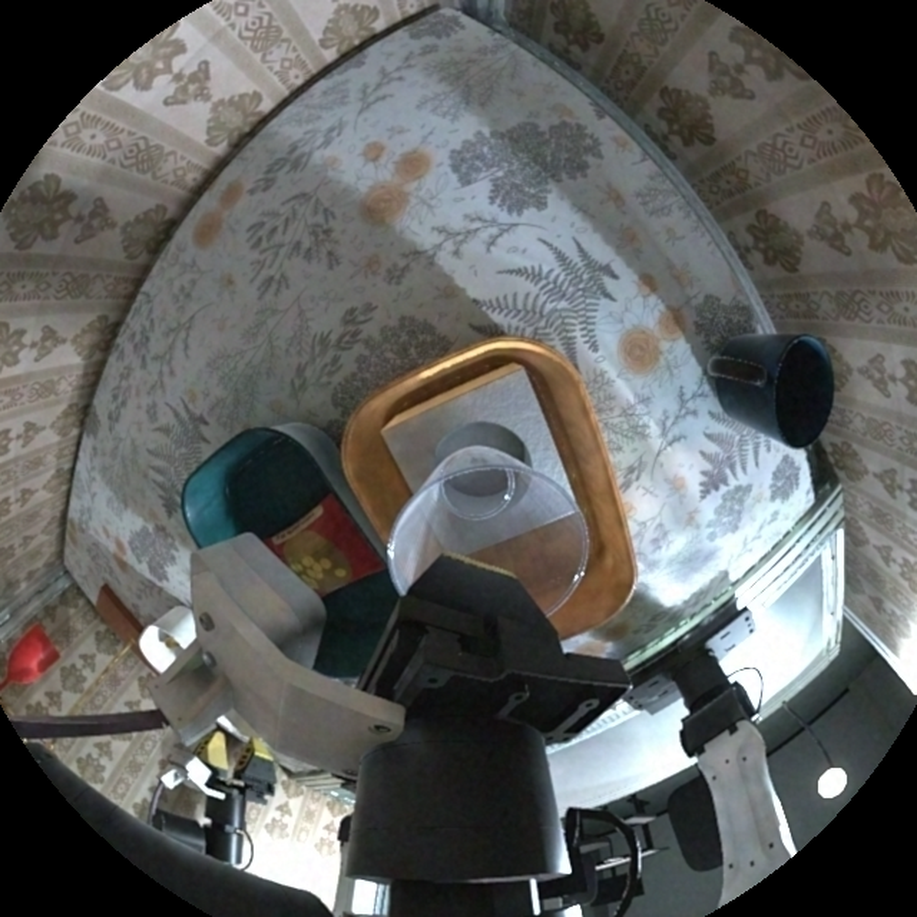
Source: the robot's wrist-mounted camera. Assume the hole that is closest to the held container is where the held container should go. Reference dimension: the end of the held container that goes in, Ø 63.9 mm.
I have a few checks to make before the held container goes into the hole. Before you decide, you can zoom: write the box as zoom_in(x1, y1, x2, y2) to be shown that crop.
zoom_in(320, 370, 620, 670)
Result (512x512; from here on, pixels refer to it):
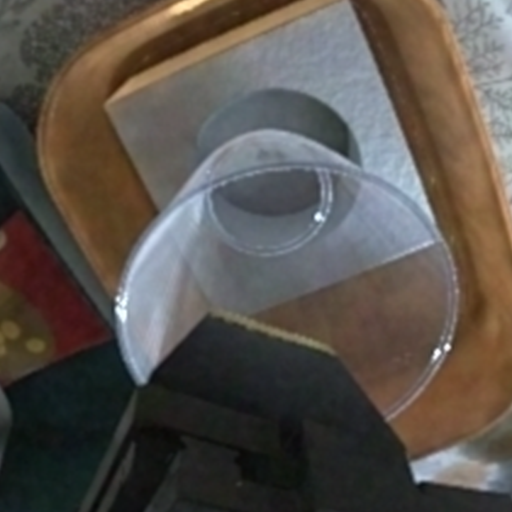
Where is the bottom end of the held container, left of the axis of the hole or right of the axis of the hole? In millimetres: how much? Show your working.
Leading end at (266, 194), hole at (275, 174)
Gap along the axis ≈ 4.4 mm
Pushed straight in, it lands at (266, 190)
Its miss has a component of 9.6 px left
Scale that way ≈ 2.6 px/mm
Offset = 9.6 / 2.6 = 3.7 mm
Final answer: Left, 3.7 mm
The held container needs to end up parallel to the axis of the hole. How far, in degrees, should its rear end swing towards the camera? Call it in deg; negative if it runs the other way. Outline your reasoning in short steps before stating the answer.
Leading end at (266, 194)
50 mm back along its center line: (276, 248)
If it were straight, that would be at (267, 256)
The difference has a component of 6.6 px closer to the camera
At about 2.92 px/mm, that's 6.6 / 2.92 = 2.3 mm
Its rear end leans asin(2.3 / 50) = 3° that way, so its leading end points farther from the camera
Final answer: -3
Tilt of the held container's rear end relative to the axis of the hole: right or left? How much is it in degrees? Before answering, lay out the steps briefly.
Leading end at (266, 194)
50 mm back along its center line: (276, 248)
If it were straight, that would be at (267, 256)
The difference has a component of 9.4 px right
At about 3.3 px/mm, that's 9.4 / 3.3 = 2.8 mm
Its rear end leans asin(2.8 / 50) = 3° that way, so its leading end points left
Final answer: Right, 3°
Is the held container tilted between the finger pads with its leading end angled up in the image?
No
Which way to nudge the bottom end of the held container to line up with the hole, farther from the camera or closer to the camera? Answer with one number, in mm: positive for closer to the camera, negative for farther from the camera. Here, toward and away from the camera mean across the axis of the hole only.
+6.4
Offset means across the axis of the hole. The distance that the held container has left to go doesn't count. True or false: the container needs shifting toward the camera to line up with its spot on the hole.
True
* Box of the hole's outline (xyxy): [188, 88, 361, 252]
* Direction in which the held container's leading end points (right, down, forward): [-0.01, -0.26, 0.97]
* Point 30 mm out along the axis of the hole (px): (277, 204)
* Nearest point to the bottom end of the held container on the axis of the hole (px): (275, 178)
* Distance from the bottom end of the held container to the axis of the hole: 7.4 mm
